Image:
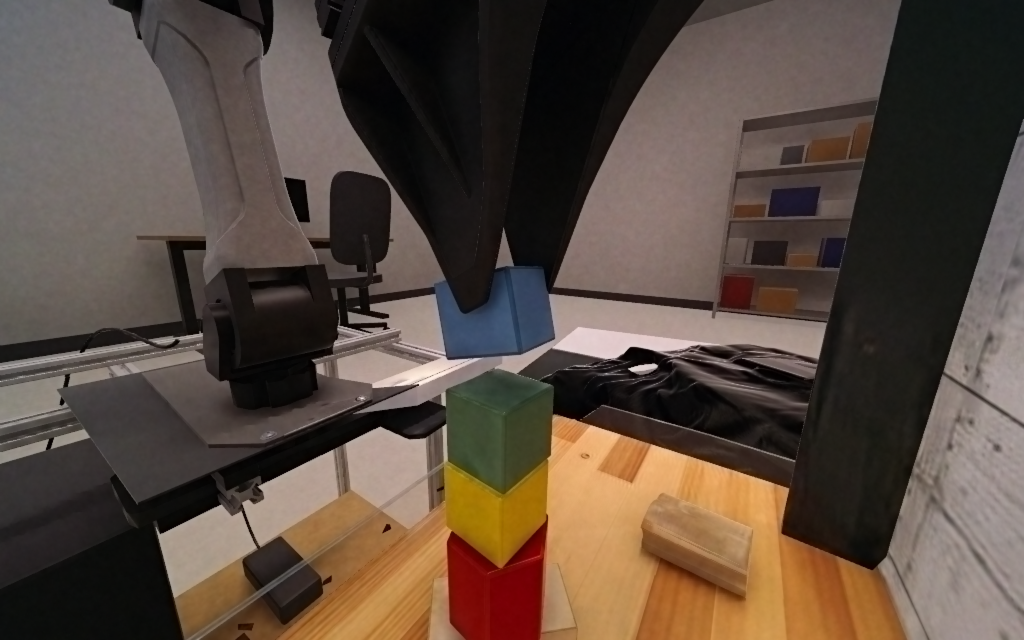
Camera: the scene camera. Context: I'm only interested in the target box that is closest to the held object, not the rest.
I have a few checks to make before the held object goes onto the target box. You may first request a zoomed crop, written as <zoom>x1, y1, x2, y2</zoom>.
<zoom>410, 250, 620, 460</zoom>
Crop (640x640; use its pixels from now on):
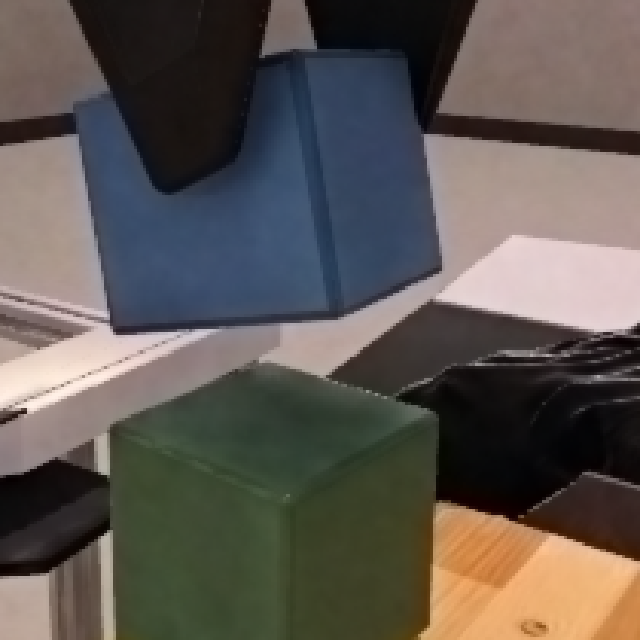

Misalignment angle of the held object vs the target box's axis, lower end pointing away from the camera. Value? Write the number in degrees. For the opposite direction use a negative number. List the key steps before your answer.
If it were straight, the held object would be seen about 72° from end-on
It's seen about 82° from end-on
Its top leans 82 - 72 = 10° away from the camera, so its lower end points toward the camera
Answer: -10

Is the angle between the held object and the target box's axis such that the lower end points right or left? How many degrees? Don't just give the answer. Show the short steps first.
Lower end at [284, 304]
20 mm back along its center line: [256, 137]
If it were straight, that would be at [284, 137]
The difference has a component of 28.9 px left
At about 8.61 px/mm, that's 28.9 / 8.61 = 3.4 mm
Its top leans asin(3.4 / 20) = 10° that way, so its lower end points right
Answer: 10° right

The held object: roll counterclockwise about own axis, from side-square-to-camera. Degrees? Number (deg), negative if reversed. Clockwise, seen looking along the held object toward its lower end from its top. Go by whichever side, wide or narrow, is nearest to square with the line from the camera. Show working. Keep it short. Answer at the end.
Across its lower end, its midline runs from [181, 312] to [399, 294]
Square to the camera, that would run from [156, 325] to [410, 282]
So it's rolled about 32° clockwise
Answer: -32

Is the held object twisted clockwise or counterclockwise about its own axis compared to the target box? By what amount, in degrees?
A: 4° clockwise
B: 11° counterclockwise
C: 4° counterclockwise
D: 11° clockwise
B

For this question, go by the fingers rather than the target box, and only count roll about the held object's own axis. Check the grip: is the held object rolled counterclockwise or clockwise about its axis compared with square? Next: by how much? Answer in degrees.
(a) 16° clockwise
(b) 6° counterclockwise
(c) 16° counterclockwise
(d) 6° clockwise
c

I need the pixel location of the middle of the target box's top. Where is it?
[277, 416]

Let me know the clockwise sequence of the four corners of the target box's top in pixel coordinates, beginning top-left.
[106, 421], [270, 356], [442, 411], [286, 498]

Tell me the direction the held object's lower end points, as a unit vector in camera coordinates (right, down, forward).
[0.16, 0.99, 0.05]

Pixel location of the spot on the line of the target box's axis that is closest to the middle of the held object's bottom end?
[277, 308]

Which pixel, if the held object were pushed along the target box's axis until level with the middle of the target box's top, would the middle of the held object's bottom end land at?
[283, 411]
